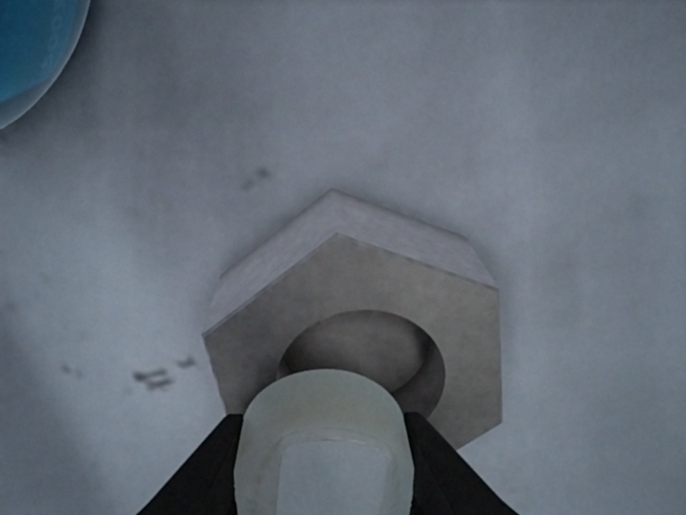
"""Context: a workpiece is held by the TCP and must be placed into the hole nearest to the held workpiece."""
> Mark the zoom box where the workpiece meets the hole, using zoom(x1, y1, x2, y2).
zoom(110, 115, 510, 515)
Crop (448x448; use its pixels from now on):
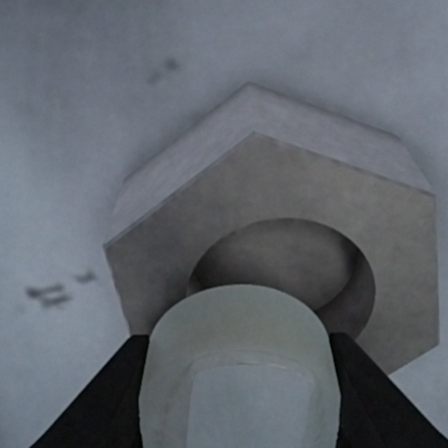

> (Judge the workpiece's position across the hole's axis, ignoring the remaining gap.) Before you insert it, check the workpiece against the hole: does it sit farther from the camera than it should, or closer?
Farther

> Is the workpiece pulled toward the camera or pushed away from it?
pushed

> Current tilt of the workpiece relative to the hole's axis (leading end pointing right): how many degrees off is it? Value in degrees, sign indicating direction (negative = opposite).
0.9

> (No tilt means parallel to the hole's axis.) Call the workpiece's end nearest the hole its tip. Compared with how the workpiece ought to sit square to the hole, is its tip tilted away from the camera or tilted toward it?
Toward it

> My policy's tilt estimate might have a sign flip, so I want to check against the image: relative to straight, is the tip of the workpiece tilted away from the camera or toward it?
The tip is tilted toward the camera.

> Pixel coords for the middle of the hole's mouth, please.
[281, 300]

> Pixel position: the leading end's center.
[239, 357]

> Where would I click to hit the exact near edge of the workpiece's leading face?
[231, 283]

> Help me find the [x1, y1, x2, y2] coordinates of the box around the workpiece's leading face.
[147, 284, 329, 421]

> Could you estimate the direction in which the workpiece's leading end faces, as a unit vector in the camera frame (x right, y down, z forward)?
[-0.04, -0.45, 0.89]

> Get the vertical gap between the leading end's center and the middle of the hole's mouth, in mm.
5

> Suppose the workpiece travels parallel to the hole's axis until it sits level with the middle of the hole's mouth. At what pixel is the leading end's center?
[238, 337]
